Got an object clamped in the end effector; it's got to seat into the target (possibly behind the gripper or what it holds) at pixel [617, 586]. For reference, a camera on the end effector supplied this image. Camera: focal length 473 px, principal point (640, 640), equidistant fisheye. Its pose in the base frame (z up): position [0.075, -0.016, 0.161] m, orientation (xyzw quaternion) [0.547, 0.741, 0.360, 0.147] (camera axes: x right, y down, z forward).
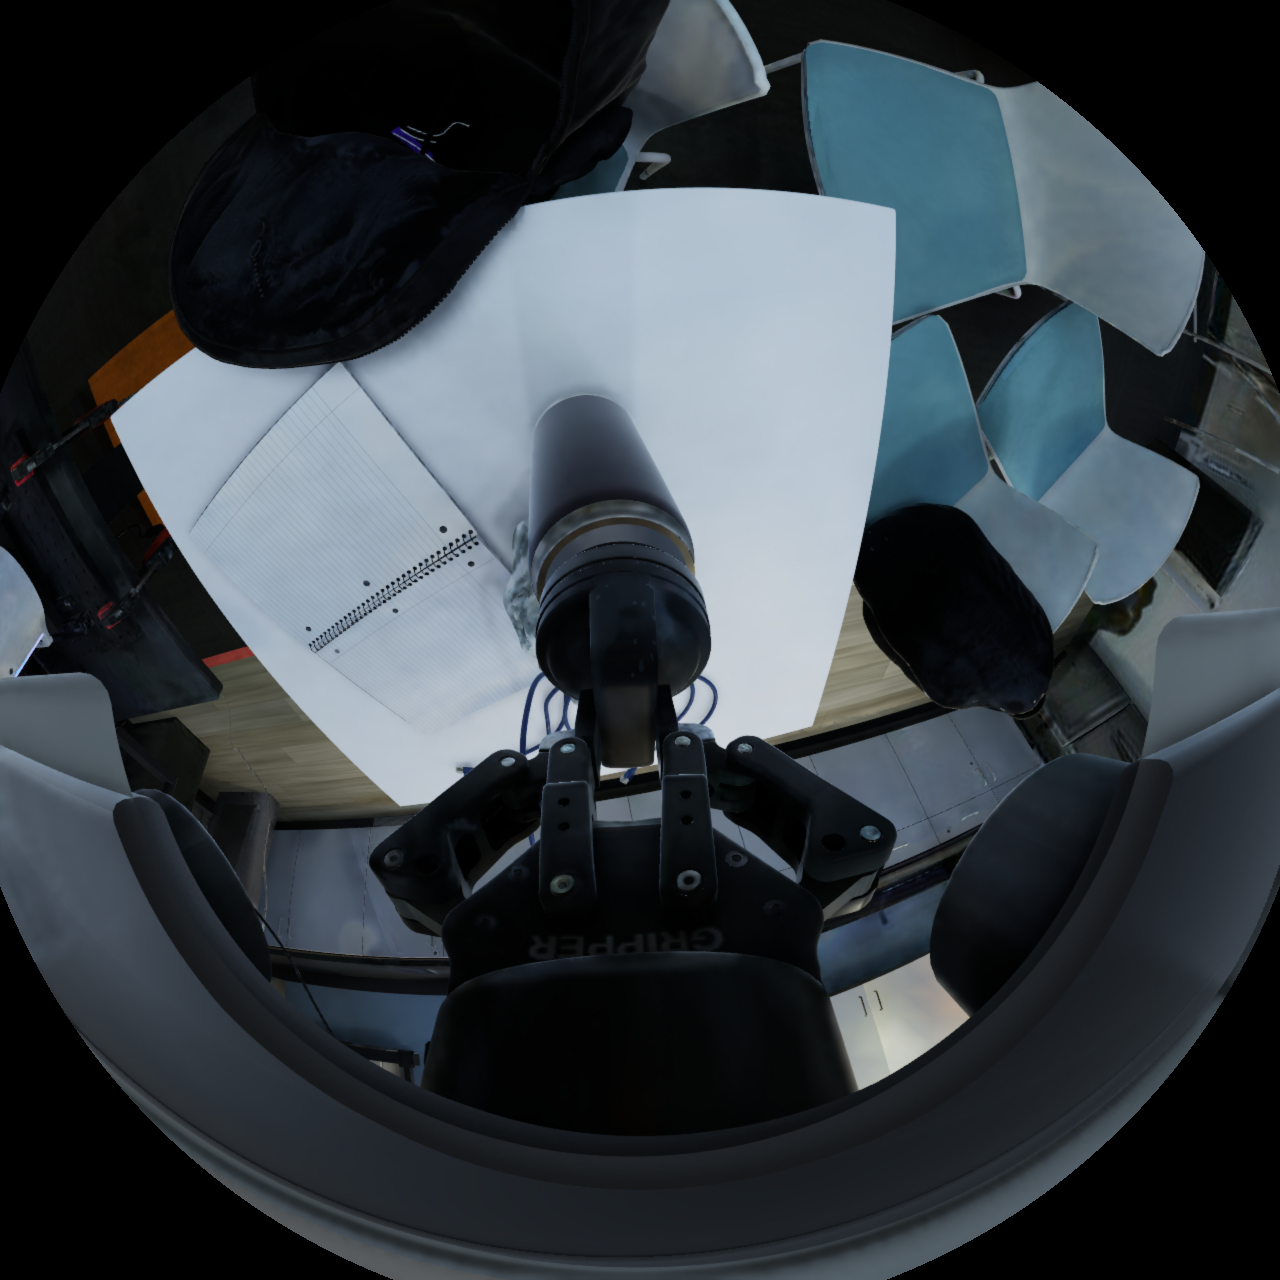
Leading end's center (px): (621, 602)
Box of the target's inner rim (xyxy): [544, 524, 687, 638]
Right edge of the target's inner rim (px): (687, 570)
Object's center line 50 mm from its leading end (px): (624, 681)
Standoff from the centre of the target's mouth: 6.0 mm
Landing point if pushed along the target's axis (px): (620, 594)
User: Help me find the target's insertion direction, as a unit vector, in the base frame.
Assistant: [0.00, 0.00, -1.00]
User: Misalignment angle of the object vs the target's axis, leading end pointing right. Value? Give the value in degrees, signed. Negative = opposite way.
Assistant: 7
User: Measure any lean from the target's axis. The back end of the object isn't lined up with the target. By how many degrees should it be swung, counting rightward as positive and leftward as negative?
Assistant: +7°
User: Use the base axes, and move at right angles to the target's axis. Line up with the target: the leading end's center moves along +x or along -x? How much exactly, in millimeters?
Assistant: -x, 4.4 mm
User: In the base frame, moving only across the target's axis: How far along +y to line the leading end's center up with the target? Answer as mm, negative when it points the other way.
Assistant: -3.0
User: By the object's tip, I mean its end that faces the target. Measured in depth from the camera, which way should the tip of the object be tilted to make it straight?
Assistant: Toward the camera
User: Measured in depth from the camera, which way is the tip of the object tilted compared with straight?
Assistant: Away from the camera
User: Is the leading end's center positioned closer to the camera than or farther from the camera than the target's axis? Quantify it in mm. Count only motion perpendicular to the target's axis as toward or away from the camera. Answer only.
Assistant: Farther, 5.3 mm
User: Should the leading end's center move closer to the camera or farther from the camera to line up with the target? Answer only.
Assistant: Closer
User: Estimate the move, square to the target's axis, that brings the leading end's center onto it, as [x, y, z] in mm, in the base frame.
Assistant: [-4.4, -3.0, 0.0]
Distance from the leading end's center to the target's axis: 5.3 mm
